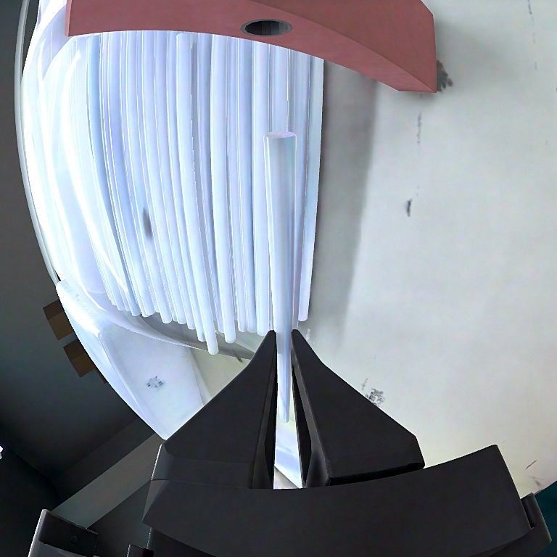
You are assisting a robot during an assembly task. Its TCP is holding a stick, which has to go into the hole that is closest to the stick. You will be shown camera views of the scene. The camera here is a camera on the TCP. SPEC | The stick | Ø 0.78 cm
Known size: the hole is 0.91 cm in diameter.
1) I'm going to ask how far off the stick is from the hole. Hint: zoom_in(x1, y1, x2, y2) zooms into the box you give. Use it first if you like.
zoom_in(160, 0, 470, 310)
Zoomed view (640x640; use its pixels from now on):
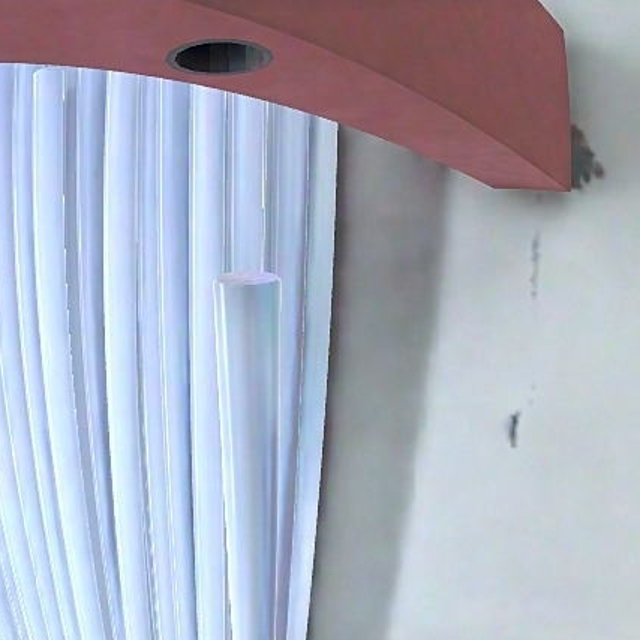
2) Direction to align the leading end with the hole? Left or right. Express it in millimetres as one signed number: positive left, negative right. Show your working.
Leading end at (247, 277), hole at (219, 58)
Gap along the axis ≈ 24.7 mm
Pushed straight in, it lands at (243, 80)
Its miss has a component of 23.7 px right
Scale that way ≈ 9.42 px/mm
Offset = 23.7 / 9.42 = 2.5 mm
Answer: +2.5
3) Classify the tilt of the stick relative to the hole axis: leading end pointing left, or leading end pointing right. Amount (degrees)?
1° left
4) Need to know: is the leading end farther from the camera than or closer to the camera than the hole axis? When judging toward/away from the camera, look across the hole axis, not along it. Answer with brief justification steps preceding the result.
Leading end at (247, 277), hole at (219, 58)
Gap along the axis ≈ 24.7 mm
Pushed straight in, it lands at (243, 80)
Its miss has a component of 22.6 px farther from the camera
Scale that way ≈ 3.09 px/mm
Offset = 22.6 / 3.09 = 7.3 mm
Answer: Farther
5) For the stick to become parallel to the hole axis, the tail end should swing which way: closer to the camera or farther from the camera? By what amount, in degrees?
15° closer
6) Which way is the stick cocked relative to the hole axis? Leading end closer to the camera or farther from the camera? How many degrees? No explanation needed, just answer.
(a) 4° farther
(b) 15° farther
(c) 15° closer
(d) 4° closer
c
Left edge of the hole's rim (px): (174, 60)
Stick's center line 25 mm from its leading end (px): (250, 457)
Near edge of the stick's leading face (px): (248, 285)
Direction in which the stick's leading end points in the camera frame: [-0.02, -0.72, -0.70]
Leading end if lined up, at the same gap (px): (223, 276)
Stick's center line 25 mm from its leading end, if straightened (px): (249, 478)
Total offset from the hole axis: 7.7 mm
